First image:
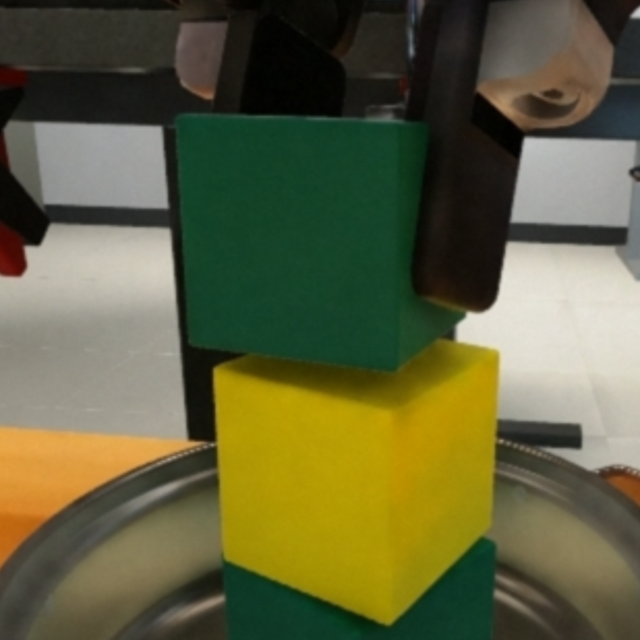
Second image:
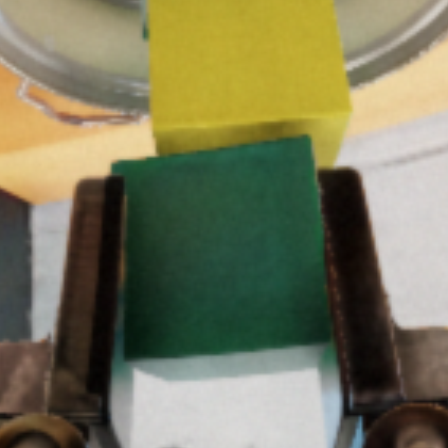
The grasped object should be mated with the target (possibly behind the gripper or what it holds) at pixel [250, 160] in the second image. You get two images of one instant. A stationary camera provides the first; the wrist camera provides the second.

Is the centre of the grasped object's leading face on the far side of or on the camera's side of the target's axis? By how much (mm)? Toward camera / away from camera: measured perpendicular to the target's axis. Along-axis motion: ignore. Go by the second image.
Far side, 0.3 mm

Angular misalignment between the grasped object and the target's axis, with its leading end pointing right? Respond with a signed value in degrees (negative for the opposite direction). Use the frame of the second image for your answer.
0.3

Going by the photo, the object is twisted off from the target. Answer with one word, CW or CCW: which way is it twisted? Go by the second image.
CCW

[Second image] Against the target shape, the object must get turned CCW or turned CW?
CW

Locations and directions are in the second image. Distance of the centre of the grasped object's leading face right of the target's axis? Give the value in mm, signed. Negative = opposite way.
-3.9

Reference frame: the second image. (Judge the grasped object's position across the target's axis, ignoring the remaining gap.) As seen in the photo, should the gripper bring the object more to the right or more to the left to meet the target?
It should bring it more to the right.

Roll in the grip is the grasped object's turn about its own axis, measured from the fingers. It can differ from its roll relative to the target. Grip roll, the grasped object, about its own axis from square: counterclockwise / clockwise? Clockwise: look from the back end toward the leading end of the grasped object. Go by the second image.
Counterclockwise
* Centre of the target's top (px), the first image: (363,356)
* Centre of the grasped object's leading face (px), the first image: (339,331)
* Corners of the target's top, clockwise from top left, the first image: (208,365), (343,318), (503,348), (392,411)
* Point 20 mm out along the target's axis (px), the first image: (363,214)
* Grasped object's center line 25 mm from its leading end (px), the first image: (337,150)
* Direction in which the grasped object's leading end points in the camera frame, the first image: [-0.03, 0.96, 0.26]
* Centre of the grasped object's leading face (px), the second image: (227,181)
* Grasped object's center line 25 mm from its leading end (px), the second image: (237,339)
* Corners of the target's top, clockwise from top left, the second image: (149,129), (355,113), (331,183), (163,196)
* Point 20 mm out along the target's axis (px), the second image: (261,283)
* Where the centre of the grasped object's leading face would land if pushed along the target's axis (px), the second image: (225,163)
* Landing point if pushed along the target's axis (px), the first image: (339,352)
